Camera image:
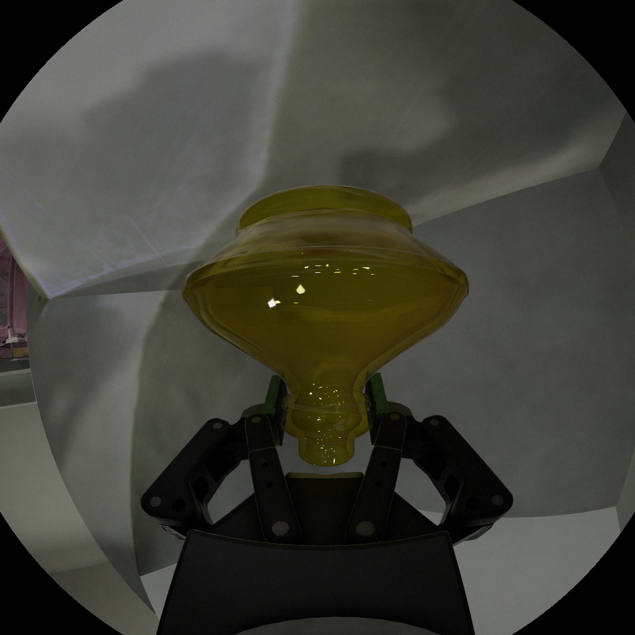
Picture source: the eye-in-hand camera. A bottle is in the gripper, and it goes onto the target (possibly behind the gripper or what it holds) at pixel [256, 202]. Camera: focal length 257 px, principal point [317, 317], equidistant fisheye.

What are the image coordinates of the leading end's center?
[323, 227]
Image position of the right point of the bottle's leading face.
[405, 230]
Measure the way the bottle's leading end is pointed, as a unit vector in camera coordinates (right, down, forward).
[-0.01, -1.00, 0.04]
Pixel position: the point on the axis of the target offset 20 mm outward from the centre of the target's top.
[261, 235]
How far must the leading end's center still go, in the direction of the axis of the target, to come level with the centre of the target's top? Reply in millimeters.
17 mm
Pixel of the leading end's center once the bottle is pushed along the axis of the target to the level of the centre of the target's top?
[317, 202]
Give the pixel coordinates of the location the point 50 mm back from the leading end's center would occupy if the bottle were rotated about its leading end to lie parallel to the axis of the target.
[343, 312]
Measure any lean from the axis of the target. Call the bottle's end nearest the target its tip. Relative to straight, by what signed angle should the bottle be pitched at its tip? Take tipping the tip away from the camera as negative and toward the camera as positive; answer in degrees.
-2°
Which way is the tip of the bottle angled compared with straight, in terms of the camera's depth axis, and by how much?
Toward the camera, 2°
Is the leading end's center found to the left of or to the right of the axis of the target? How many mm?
right, 34 mm
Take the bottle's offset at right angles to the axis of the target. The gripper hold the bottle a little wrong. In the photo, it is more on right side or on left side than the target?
Right side
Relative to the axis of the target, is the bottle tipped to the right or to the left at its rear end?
left
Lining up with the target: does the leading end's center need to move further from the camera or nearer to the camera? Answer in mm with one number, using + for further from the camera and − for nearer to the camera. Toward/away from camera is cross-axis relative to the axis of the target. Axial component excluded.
-14
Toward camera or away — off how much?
14 mm away from the camera.
